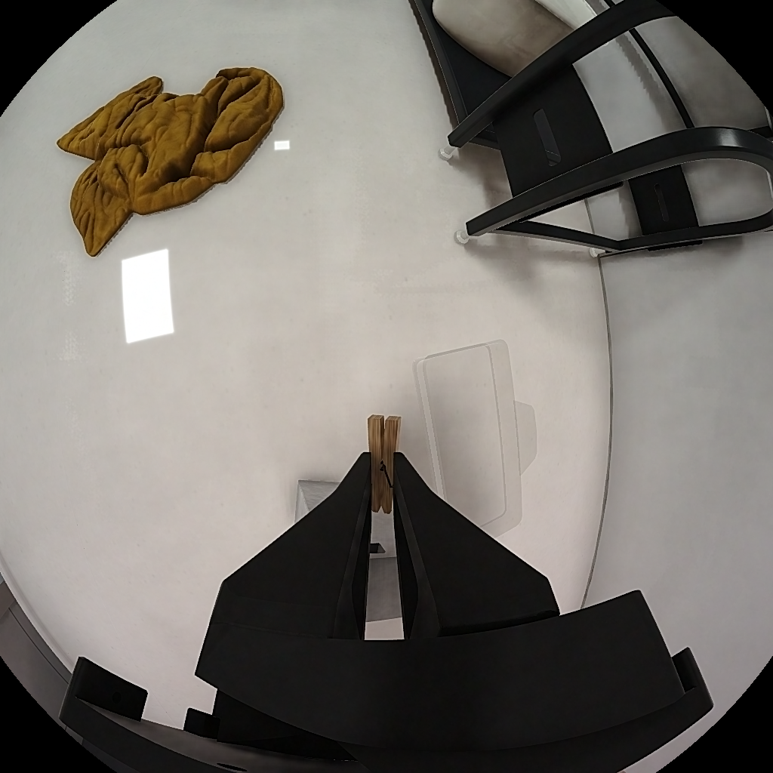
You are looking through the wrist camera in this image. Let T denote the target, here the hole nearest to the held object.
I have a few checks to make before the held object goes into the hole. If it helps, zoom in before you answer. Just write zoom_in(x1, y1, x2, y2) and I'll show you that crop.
zoom_in(270, 400, 430, 560)
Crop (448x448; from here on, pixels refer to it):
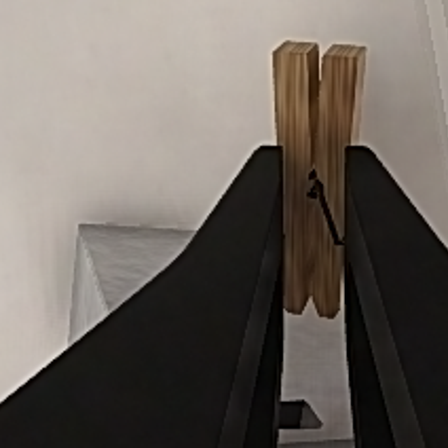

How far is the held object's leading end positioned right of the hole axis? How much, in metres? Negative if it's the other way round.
0.0019

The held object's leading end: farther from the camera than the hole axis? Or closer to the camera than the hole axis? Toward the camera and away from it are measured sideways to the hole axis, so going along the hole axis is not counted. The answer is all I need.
Farther

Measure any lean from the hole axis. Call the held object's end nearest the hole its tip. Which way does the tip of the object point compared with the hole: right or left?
Right

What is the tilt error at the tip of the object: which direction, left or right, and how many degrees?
Right, 7.2°
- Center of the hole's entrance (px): (282, 415)
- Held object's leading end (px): (315, 305)

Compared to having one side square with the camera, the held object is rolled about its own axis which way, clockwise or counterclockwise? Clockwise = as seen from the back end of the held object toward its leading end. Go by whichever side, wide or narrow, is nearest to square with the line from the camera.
Clockwise

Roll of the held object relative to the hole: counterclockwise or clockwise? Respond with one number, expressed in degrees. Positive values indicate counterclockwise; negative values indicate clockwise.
-32.8
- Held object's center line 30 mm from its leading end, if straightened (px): (350, 95)
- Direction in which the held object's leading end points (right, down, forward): [-0.02, 0.99, 0.14]
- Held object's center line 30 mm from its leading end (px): (319, 98)
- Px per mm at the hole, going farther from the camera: 3.4

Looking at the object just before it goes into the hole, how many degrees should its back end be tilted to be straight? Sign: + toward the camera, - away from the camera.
-6.6°

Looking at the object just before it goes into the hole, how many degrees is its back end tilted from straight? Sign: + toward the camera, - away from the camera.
+6.6°

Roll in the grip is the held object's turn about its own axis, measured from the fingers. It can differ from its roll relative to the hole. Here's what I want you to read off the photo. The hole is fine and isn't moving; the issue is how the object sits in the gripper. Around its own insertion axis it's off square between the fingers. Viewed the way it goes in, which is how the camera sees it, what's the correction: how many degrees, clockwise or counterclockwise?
13.4 degrees counterclockwise

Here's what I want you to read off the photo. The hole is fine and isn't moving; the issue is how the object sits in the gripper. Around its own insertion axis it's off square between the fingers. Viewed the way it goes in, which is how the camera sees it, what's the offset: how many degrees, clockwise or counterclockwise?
13.4 degrees clockwise
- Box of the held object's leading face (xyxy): [280, 291, 348, 320]
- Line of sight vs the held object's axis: 60.3°
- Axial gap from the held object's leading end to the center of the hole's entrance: 0.0174 m
